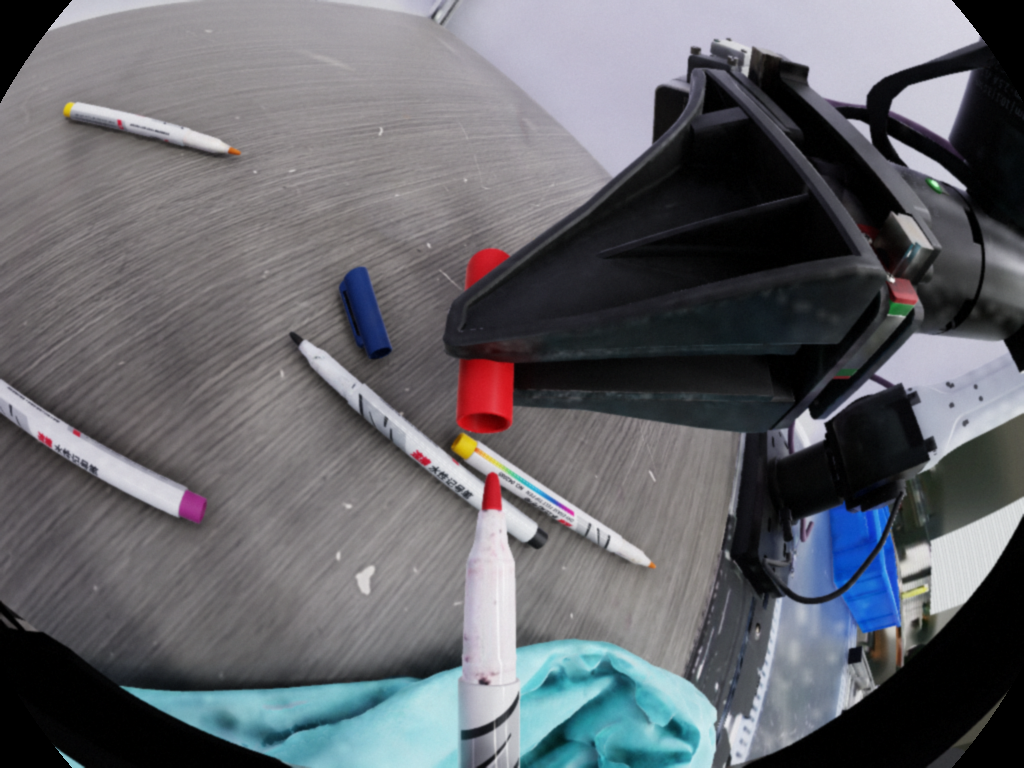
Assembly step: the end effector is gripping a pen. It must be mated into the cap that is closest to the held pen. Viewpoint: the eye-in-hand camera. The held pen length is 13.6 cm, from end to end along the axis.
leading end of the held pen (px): (492, 472)
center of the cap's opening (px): (483, 423)
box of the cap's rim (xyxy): [460, 414, 507, 432]
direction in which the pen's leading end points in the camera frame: [0.01, -0.88, 0.48]
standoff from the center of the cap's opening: 10.2 mm
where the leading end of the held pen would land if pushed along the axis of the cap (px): (494, 419)
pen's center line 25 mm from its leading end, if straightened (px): (489, 615)
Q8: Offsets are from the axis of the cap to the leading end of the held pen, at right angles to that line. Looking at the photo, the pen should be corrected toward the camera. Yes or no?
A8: No
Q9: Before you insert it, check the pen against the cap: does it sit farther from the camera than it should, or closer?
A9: Closer
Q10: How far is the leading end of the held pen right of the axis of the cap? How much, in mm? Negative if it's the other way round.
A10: 1.9
